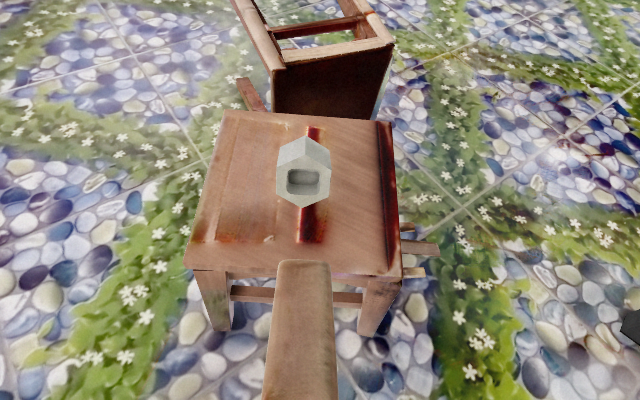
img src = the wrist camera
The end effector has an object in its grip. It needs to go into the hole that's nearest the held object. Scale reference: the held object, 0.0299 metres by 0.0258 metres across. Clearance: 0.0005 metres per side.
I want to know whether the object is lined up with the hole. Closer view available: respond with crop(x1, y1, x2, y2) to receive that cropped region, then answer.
crop(80, 40, 440, 400)
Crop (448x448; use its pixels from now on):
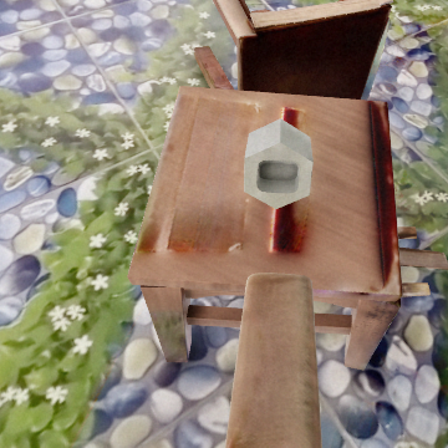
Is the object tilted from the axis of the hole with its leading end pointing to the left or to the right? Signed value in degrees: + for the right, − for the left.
0.8
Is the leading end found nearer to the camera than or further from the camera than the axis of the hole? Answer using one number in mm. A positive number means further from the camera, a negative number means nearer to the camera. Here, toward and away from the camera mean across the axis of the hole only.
-9.7
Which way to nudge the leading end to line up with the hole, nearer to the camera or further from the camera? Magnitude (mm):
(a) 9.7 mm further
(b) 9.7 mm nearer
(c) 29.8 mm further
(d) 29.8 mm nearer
a
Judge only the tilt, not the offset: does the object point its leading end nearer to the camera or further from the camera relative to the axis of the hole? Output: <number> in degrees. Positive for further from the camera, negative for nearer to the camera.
0.4
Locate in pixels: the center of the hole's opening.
(278, 177)
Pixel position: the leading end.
(278, 290)
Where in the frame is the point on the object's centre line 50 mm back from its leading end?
(275, 388)
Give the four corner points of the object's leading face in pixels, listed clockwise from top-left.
(250, 269), (310, 272), (305, 309), (249, 307)
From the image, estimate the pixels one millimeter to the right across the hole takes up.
1.4
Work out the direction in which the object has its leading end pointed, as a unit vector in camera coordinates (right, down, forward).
[-0.02, -0.52, 0.85]
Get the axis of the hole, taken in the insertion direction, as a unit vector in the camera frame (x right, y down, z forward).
[-0.03, -0.53, 0.85]
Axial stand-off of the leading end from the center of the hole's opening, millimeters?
126.0 mm
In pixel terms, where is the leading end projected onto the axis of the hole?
(275, 305)
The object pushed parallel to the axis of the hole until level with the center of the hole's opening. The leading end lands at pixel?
(280, 165)
